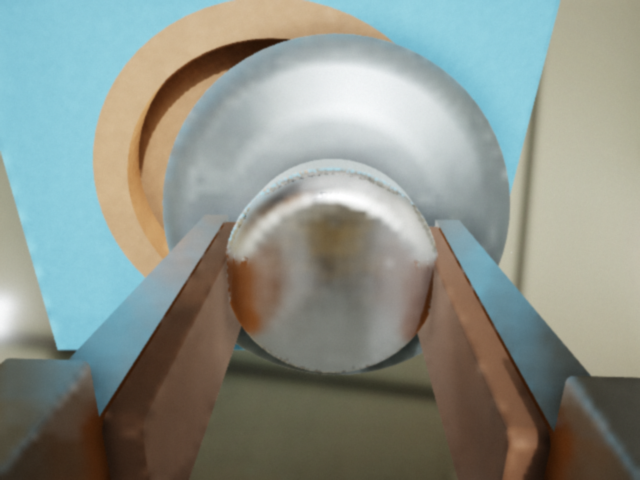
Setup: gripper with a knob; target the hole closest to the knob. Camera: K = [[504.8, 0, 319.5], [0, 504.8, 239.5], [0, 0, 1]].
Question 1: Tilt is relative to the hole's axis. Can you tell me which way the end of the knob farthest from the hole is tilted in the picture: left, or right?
Left
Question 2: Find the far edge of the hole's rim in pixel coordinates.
(285, 308)
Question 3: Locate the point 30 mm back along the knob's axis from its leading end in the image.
(331, 261)
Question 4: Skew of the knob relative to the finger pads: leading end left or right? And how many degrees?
0°
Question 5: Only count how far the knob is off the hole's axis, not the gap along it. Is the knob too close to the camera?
Yes.
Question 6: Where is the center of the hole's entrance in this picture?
(277, 192)
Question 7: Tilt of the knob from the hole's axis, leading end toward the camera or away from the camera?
Away
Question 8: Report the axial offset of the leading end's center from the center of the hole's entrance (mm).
21.6 mm
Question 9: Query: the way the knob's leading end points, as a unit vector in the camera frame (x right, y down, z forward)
[0.04, -0.26, 0.97]
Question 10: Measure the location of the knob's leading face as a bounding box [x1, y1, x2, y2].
[165, 35, 508, 371]
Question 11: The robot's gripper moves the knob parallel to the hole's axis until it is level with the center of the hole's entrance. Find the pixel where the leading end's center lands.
(327, 175)
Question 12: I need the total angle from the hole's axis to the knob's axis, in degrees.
16°
